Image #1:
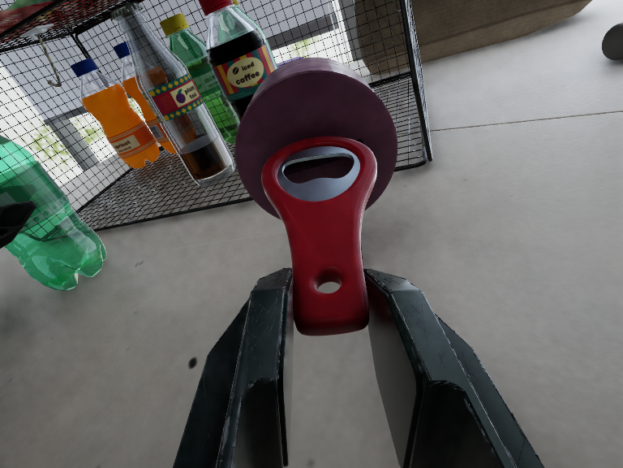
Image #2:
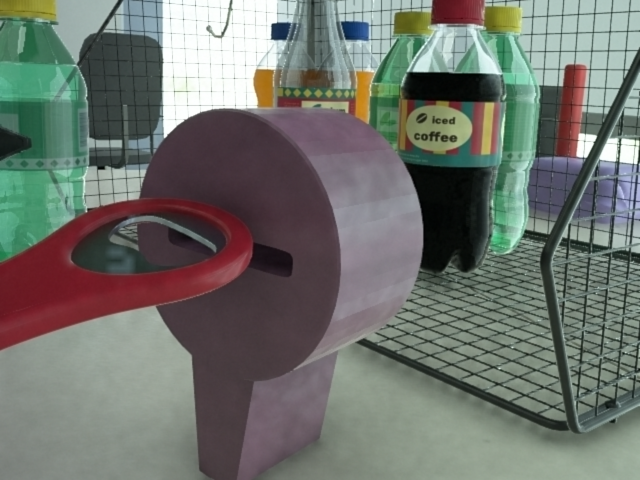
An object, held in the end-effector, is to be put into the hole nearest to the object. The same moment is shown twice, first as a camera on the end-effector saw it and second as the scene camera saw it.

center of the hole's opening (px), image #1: [316, 159]
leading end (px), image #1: [315, 140]
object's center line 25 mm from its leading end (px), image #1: [318, 171]
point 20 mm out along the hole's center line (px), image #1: [318, 176]
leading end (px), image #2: [226, 216]
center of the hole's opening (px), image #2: [226, 247]
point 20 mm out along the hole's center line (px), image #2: [173, 259]
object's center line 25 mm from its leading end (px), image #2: [154, 245]
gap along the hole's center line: 3.2 mm
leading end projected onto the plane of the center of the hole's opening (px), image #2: [234, 215]
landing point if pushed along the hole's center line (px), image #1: [315, 138]

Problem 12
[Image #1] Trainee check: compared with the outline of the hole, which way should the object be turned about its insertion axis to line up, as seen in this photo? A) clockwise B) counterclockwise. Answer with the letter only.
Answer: B

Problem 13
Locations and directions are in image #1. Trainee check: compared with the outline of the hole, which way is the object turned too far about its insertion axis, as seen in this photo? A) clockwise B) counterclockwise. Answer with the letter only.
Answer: A

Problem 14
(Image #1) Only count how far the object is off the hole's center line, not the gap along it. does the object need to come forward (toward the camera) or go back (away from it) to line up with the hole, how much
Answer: back, 10.1 mm

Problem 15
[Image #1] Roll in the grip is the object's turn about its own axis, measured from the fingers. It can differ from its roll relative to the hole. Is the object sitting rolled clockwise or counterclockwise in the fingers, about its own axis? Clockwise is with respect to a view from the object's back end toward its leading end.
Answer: counterclockwise

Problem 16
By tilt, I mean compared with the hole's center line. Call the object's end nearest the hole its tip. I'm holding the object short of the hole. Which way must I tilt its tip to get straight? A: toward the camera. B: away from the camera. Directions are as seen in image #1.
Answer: B

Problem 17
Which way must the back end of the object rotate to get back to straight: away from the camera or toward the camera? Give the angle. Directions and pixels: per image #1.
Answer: Toward the camera, 11°
